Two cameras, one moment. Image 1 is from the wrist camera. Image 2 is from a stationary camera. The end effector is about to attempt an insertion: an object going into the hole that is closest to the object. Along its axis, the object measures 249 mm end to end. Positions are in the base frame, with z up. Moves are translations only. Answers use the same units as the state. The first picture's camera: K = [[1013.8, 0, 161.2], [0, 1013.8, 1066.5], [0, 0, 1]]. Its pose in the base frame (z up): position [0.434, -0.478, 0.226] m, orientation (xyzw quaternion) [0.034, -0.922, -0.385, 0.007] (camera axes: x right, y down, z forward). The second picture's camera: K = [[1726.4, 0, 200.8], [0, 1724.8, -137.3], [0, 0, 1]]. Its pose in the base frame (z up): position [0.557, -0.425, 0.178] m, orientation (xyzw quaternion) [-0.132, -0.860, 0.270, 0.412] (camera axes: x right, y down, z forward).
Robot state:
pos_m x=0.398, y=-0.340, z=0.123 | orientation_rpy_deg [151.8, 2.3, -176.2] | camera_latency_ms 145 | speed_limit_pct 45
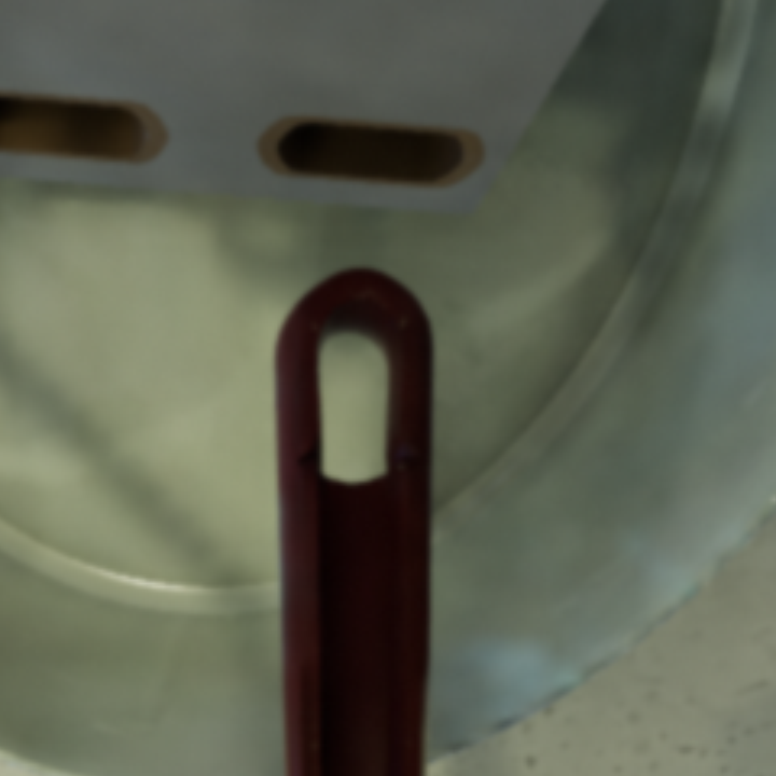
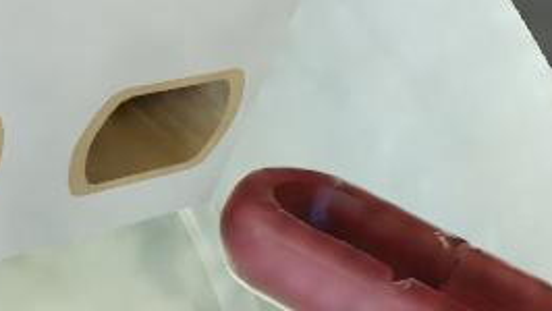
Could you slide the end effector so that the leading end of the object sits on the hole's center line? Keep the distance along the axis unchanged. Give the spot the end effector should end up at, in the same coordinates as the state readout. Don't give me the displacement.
x=0.398, y=-0.340, z=0.123
